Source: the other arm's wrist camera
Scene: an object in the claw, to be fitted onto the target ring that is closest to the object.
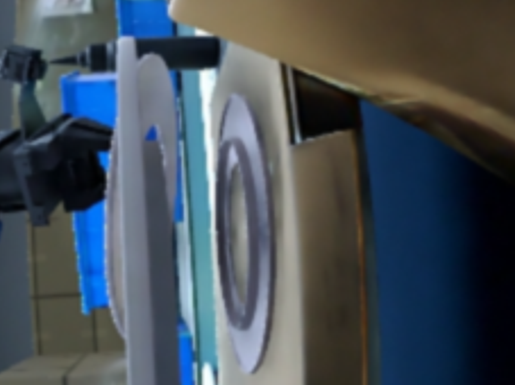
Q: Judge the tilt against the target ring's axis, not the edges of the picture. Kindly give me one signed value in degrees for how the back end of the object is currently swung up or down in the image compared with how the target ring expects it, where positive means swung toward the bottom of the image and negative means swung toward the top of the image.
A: -8°
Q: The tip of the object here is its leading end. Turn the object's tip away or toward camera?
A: away
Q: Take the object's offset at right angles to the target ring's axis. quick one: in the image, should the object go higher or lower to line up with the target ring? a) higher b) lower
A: b
